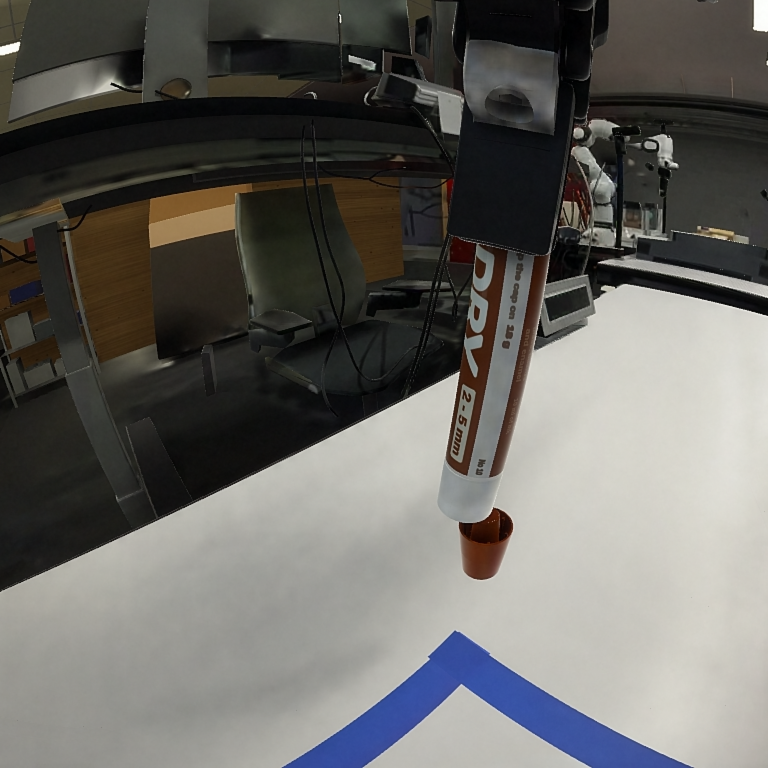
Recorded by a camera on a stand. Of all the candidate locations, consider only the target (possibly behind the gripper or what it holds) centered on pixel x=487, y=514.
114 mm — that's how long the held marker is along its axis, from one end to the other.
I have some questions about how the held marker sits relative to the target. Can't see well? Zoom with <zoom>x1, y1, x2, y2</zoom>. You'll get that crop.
<zoom>370, 410, 520, 560</zoom>
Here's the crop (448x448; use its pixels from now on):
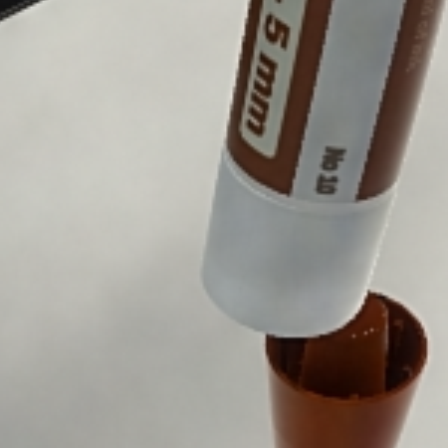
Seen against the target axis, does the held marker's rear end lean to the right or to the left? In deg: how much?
right, 8°
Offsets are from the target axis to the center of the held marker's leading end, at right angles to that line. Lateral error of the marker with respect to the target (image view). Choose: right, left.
Left
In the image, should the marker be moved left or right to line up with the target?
Right
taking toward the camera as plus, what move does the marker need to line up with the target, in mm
-5.5 mm
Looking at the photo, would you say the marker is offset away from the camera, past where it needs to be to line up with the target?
No
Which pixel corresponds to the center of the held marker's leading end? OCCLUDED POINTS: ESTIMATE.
(282, 280)
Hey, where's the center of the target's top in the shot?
(350, 310)
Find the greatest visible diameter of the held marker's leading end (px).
167 px
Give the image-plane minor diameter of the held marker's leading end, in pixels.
109 px
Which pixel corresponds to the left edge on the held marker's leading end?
(199, 265)
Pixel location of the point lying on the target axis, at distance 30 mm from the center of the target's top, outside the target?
(370, 90)
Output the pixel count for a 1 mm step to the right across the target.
8.8
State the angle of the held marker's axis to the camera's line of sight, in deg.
49°
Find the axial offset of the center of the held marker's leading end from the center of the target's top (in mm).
9.2 mm
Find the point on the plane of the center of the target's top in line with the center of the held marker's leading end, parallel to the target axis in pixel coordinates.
(278, 340)
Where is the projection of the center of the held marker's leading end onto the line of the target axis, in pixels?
(357, 250)
